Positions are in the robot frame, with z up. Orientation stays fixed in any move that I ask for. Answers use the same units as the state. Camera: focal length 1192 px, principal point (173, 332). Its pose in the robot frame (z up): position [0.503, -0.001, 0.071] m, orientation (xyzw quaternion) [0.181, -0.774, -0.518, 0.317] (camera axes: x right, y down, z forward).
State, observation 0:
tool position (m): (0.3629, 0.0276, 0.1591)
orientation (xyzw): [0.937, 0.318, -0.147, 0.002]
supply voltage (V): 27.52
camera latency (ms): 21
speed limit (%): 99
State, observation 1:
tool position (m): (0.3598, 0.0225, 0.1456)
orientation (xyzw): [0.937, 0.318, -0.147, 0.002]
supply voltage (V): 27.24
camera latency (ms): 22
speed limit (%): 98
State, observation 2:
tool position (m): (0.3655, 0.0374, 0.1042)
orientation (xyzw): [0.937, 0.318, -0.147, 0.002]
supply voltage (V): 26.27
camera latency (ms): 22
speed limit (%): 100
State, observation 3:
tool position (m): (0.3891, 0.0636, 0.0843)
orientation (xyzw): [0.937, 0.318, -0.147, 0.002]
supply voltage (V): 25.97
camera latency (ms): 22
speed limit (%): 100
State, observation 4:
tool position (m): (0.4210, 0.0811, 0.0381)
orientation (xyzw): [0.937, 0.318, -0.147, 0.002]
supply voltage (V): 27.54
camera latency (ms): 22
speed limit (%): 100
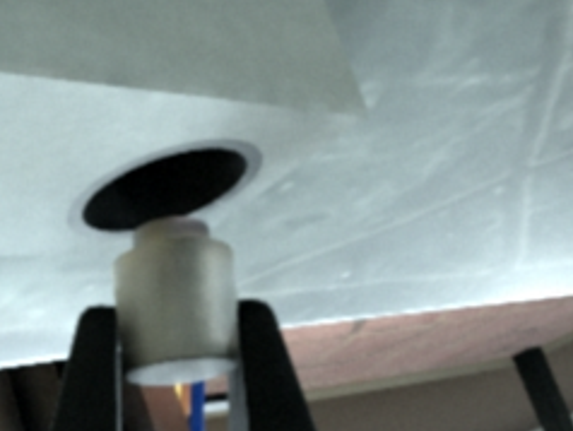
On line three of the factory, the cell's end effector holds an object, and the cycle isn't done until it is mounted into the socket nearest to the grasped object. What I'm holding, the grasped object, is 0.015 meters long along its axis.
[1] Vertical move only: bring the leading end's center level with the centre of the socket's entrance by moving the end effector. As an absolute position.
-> (0.4210, 0.0811, 0.0368)
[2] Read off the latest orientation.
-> [0.937, 0.318, -0.147, 0.002]
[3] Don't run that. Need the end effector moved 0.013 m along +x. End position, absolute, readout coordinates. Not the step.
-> (0.4340, 0.0811, 0.0381)
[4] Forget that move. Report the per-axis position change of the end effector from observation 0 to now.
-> (0.0581, 0.0535, -0.1210)
